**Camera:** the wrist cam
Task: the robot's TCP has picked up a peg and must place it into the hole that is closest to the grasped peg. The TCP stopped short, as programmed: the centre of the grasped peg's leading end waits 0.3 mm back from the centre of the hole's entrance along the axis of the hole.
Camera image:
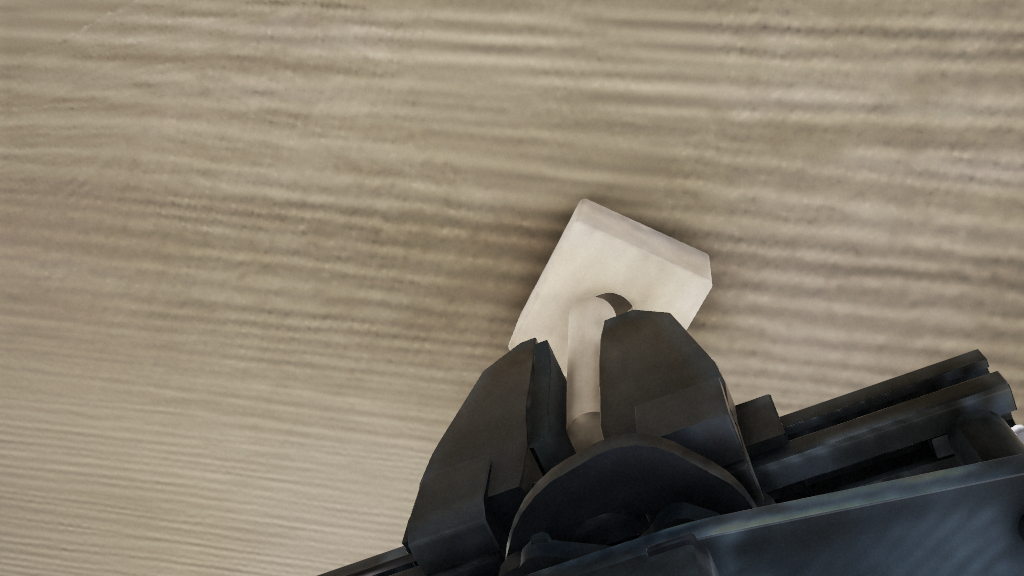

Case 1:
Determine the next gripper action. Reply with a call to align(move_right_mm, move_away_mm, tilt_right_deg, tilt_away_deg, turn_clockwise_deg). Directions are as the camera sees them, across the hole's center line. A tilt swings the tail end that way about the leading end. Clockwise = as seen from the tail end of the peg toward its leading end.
align(3.2, -0.3, -5, 0, 0)
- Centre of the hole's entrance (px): (609, 318)
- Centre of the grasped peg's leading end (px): (592, 317)
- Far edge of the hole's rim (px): (605, 341)
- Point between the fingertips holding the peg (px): (597, 382)
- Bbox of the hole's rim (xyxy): [584, 293, 635, 341]
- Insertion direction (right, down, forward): [0.15, -0.34, 0.93]
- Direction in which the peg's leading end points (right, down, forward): [0.07, -0.36, 0.93]
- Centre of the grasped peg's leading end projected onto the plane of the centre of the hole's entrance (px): (592, 316)
